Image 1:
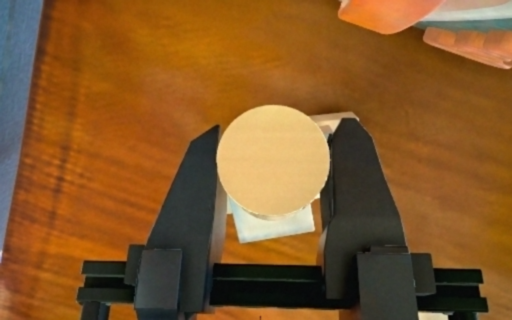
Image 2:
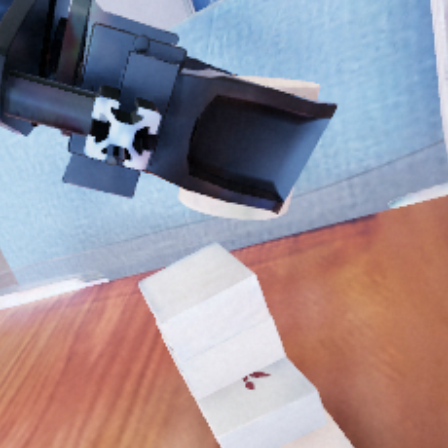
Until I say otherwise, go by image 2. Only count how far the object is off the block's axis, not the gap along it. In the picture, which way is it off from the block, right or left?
right

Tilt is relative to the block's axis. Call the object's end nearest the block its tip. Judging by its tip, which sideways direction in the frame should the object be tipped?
Right

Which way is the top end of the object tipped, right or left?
It's tipped right.

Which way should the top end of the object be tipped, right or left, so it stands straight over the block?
It should be tipped left.

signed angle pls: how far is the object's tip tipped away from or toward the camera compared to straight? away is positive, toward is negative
-1.8°
